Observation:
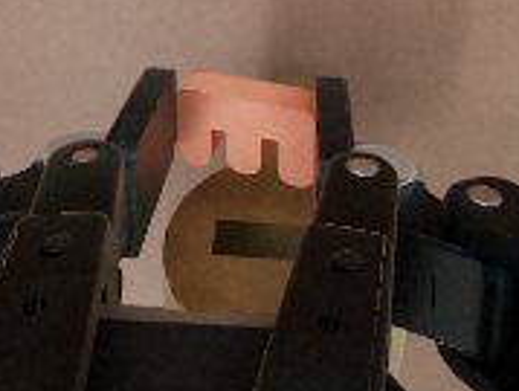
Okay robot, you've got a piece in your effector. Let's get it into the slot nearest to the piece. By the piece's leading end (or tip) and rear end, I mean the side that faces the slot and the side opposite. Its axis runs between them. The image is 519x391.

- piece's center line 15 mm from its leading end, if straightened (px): (251, 110)
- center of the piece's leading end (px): (248, 164)
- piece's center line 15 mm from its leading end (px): (250, 110)
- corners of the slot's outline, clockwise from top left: (216, 219), (362, 229), (366, 265), (211, 254)
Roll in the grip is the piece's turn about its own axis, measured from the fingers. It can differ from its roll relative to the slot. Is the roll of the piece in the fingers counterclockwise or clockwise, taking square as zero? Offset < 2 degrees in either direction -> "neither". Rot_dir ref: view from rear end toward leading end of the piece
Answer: clockwise
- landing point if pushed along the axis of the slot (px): (246, 208)
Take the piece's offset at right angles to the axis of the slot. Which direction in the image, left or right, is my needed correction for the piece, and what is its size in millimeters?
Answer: Right, 10.3 mm
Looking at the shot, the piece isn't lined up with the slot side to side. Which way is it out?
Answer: Left
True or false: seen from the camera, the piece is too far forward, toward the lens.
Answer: False
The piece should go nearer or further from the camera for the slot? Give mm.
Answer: Nearer, 8.8 mm.
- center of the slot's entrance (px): (289, 241)
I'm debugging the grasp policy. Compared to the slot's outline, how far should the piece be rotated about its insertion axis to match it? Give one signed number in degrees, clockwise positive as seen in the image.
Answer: -12°
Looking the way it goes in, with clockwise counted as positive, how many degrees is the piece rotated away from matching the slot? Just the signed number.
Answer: +12
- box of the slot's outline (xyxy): [211, 219, 366, 265]
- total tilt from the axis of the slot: 1 degree
